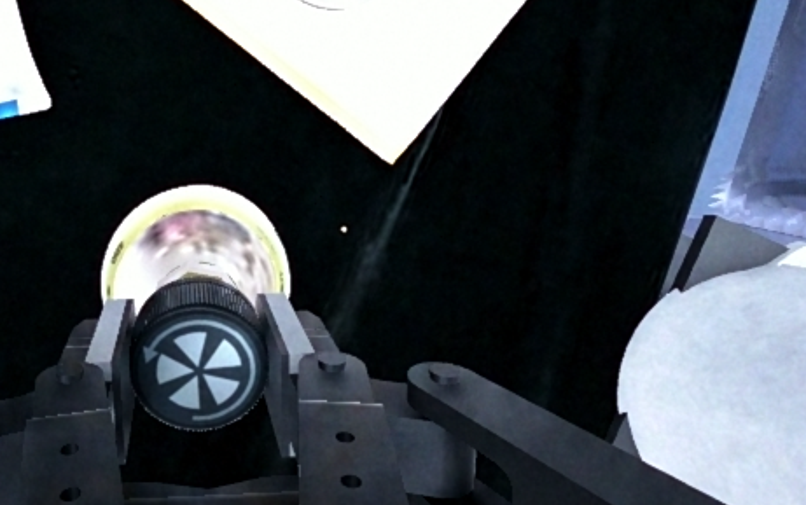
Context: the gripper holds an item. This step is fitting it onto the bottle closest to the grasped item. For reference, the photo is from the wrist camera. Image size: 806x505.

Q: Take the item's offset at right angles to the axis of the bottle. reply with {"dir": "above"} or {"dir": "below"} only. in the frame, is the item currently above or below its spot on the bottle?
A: {"dir": "below"}
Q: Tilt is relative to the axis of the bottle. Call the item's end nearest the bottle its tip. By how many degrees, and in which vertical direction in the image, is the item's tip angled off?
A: 14° up
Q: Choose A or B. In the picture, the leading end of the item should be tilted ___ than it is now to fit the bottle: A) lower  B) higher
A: A
